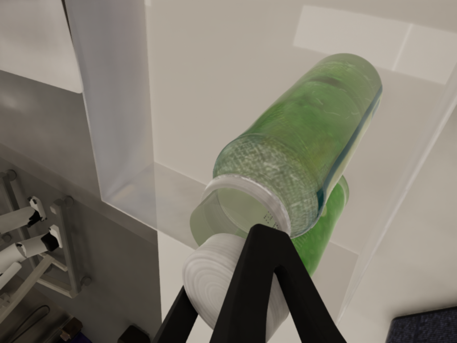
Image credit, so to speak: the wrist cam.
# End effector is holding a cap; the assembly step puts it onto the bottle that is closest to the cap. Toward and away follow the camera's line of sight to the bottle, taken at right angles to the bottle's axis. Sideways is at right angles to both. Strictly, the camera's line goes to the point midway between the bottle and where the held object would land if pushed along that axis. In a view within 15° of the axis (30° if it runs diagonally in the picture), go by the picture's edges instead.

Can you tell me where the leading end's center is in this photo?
[242, 280]
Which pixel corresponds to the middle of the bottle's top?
[225, 240]
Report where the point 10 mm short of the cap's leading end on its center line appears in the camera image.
[226, 297]
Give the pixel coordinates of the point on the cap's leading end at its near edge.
[265, 253]
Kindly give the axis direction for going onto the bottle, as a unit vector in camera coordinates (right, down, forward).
[0.50, -0.50, 0.70]
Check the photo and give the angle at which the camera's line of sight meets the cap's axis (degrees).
55
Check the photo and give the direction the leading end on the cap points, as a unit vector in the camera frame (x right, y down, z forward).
[0.61, -0.38, 0.70]
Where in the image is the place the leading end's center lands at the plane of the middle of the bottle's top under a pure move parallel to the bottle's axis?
[252, 265]
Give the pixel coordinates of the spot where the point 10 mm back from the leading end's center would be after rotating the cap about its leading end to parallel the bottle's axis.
[229, 300]
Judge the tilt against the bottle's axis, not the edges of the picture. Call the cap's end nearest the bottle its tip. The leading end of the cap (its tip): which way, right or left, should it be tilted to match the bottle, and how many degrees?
Left, 9°
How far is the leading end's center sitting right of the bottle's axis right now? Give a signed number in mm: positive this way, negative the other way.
+14.1
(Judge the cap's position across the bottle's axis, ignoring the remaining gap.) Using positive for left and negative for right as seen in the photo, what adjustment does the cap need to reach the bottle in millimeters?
+14.1 mm
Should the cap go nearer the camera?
Yes
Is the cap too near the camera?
No
